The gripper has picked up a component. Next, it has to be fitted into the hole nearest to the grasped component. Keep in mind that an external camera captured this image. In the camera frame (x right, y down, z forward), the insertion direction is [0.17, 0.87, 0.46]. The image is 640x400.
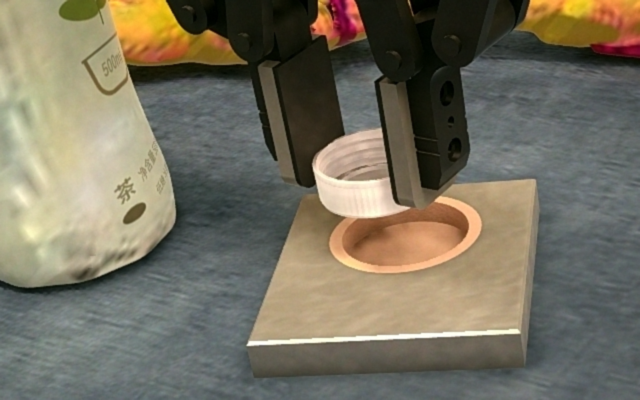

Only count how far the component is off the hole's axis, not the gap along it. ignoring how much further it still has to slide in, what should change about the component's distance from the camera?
make it farther
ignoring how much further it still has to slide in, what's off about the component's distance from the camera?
it's too close
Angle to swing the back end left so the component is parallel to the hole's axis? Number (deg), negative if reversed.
0
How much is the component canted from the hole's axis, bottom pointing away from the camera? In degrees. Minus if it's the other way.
0
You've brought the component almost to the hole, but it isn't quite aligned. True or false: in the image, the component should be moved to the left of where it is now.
False
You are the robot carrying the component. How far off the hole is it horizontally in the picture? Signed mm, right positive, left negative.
-5.5 mm
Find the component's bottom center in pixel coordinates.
(377, 191)
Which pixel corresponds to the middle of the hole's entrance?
(405, 232)
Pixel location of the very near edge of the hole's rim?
(410, 264)
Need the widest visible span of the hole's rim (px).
128
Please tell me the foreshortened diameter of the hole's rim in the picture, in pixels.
62
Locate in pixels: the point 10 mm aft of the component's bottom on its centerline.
(372, 158)
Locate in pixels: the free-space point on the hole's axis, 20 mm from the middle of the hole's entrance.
(394, 170)
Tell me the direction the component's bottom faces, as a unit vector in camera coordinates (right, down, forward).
[0.16, 0.87, 0.46]
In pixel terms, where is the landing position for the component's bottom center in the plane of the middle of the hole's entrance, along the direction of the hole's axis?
(387, 248)
